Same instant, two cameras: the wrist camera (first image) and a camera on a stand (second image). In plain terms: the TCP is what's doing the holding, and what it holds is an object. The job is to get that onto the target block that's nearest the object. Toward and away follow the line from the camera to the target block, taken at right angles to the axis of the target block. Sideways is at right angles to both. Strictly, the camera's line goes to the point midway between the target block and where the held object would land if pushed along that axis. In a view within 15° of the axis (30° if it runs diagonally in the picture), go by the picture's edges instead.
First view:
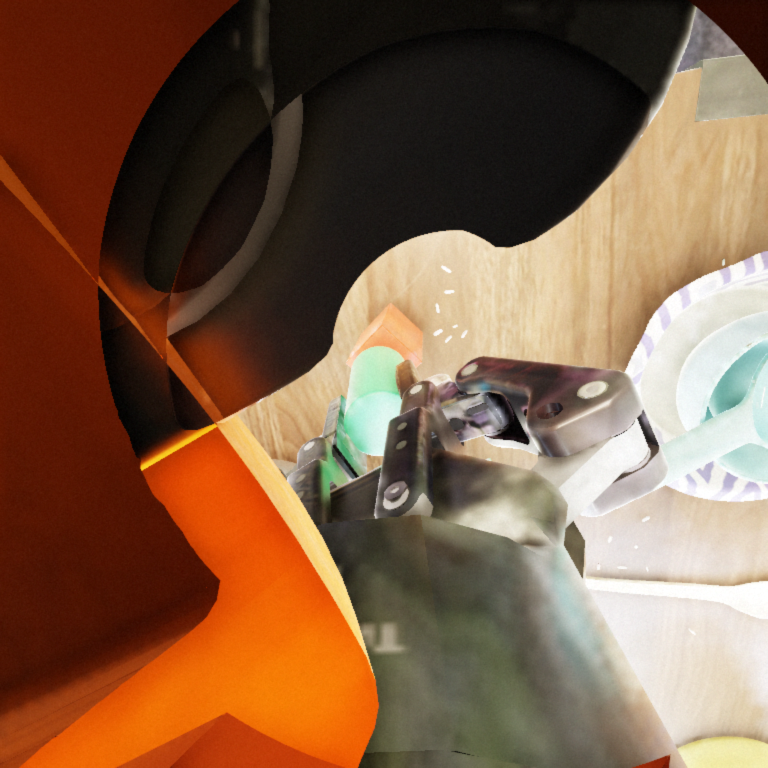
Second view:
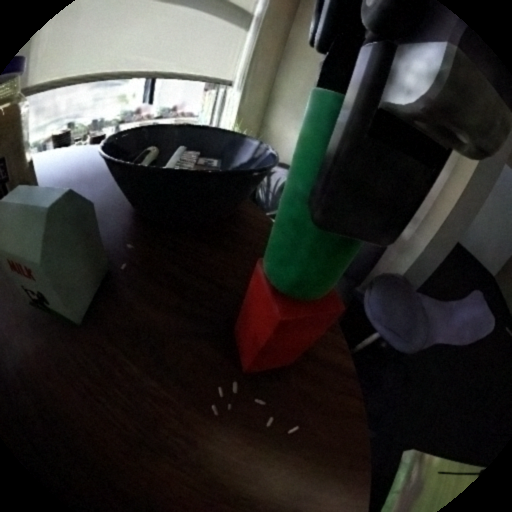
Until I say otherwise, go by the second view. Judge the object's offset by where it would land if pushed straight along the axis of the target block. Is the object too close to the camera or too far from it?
Too far

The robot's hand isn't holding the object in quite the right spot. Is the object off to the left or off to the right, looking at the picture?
It's off to the left.

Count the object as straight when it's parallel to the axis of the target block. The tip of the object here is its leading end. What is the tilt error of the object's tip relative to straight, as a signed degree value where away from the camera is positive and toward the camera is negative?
+6.7°
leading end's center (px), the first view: (379, 372)
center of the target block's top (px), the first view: (383, 362)
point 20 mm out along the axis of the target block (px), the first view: (379, 375)
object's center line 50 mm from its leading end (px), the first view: (381, 415)
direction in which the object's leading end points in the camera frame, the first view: [-0.03, -0.38, 0.92]
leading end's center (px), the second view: (299, 268)
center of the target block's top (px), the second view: (302, 283)
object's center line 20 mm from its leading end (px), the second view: (318, 228)
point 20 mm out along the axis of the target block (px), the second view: (325, 243)
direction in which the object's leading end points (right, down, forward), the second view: [-0.15, 0.67, 0.72]
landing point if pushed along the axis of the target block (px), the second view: (296, 275)
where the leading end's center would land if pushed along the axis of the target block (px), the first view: (379, 369)

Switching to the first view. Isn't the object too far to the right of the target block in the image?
No

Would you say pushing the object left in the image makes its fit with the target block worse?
Yes

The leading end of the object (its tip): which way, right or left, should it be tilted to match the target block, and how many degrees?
Right, 6.9°

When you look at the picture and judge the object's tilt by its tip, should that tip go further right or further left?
The tip should go further right.
